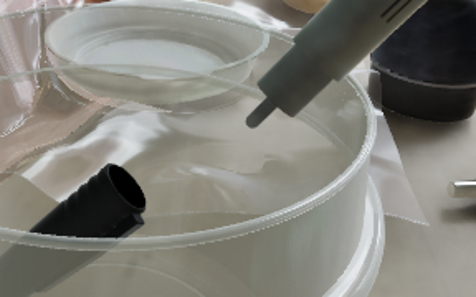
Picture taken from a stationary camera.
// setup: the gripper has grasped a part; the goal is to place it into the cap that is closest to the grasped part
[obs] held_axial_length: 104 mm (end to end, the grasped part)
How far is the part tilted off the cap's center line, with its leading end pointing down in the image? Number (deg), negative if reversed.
+6.0
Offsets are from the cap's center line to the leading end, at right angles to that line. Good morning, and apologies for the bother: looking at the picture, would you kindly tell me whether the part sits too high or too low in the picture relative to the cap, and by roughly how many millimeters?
Too low, by 5 mm
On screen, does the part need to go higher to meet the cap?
Yes
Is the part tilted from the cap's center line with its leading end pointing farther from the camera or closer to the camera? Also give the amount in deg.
2.8° farther
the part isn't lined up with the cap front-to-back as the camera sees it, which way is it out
forward, toward the camera
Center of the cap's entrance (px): (127, 186)
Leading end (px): (247, 126)
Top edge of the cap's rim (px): (111, 165)
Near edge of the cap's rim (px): (118, 192)
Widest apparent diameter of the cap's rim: 53 px
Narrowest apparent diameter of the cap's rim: 20 px
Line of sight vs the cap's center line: 67.5°
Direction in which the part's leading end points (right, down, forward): [-0.64, 0.70, 0.32]
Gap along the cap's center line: 28 mm
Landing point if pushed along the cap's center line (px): (134, 214)
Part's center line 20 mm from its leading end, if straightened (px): (337, 56)
